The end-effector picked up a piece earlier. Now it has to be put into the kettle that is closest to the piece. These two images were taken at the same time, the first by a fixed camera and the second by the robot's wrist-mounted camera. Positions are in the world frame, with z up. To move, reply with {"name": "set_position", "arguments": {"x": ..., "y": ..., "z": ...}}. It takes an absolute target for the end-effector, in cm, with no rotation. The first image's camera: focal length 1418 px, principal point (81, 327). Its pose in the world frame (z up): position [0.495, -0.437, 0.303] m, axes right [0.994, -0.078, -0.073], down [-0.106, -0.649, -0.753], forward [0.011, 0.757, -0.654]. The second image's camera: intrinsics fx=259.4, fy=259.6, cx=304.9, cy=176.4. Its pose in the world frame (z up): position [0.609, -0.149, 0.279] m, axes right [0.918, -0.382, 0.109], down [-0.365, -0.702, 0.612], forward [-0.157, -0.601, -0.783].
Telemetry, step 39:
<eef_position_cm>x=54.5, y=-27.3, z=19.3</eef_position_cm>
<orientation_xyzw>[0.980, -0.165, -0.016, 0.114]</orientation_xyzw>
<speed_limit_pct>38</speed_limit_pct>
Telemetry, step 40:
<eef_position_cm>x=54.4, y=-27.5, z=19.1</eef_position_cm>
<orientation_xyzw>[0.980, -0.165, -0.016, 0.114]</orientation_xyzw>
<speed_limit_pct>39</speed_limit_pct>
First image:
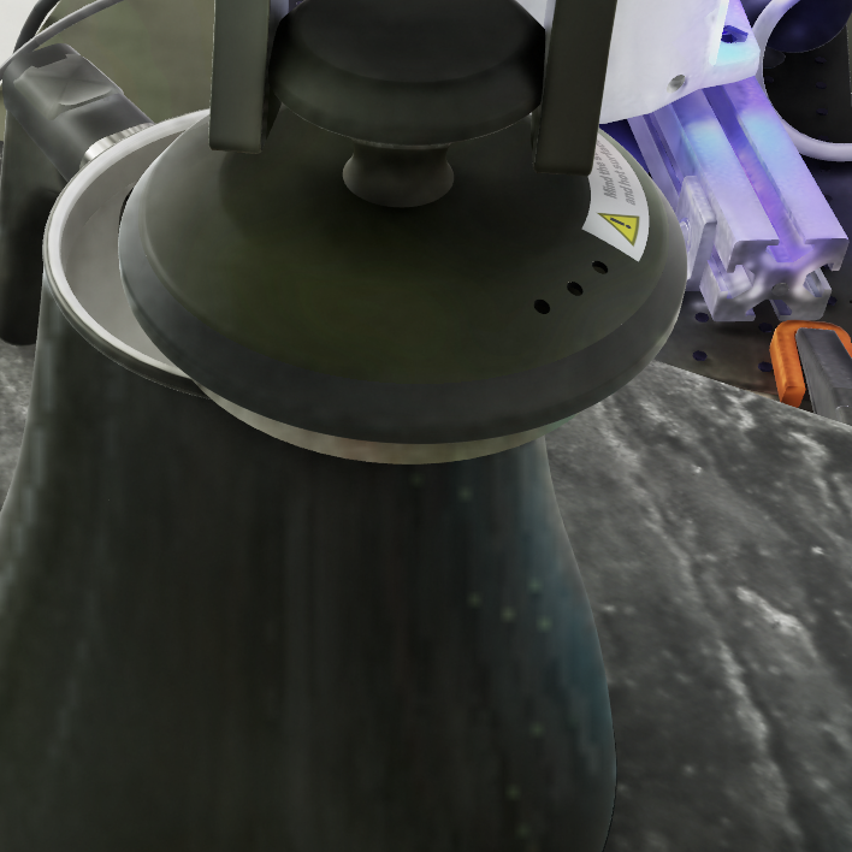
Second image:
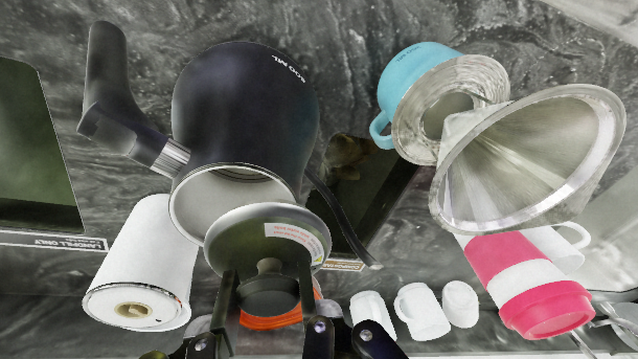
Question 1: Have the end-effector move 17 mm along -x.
{"name": "set_position", "arguments": {"x": 52.7, "y": -27.5, "z": 19.1}}
